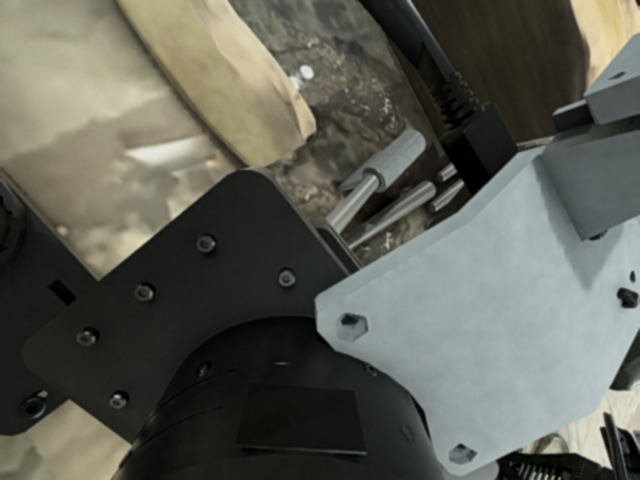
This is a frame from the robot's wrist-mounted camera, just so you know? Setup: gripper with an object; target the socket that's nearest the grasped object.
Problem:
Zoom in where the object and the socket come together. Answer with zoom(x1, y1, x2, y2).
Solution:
zoom(330, 120, 430, 220)
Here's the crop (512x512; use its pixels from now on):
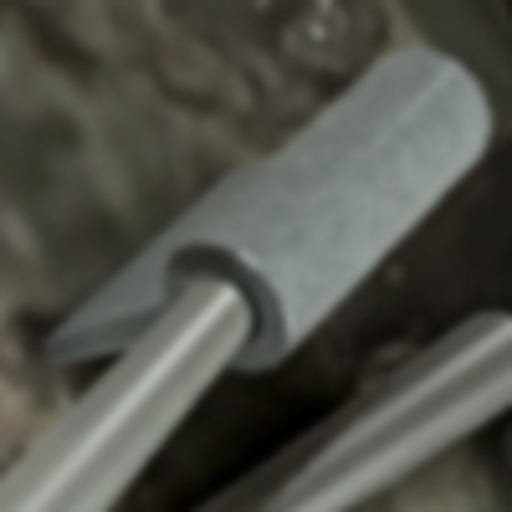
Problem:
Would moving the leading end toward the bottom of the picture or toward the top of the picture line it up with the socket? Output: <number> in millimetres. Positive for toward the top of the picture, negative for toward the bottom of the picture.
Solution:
-0.2
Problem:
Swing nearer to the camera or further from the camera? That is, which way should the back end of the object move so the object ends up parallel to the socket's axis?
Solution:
Further
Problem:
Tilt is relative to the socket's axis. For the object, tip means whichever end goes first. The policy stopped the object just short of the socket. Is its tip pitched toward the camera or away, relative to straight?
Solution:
Its tip is pitched away from the camera.
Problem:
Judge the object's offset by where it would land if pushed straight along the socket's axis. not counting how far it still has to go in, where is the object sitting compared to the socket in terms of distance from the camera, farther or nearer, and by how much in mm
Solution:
nearer, 5.6 mm
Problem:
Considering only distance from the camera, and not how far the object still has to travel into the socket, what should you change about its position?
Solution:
Move it farther from the camera
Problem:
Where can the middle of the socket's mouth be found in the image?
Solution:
(224, 308)
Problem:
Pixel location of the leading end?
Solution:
(222, 308)
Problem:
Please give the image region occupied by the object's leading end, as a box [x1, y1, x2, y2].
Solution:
[189, 276, 255, 339]
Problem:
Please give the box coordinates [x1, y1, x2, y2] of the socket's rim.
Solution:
[187, 270, 262, 346]
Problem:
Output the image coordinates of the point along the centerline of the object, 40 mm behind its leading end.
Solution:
(70, 477)
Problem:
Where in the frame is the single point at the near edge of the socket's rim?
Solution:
(245, 288)
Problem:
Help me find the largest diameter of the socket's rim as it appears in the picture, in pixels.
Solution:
89 px
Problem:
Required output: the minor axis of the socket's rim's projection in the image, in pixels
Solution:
58 px
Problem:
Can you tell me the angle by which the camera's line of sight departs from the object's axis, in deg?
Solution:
45°
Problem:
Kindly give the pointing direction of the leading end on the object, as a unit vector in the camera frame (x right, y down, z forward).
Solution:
[0.58, -0.65, 0.49]
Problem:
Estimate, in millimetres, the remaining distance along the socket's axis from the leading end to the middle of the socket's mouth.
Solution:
4.7 mm
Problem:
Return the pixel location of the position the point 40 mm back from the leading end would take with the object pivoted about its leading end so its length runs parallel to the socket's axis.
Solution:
(45, 480)
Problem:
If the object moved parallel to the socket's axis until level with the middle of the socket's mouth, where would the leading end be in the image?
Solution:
(241, 290)
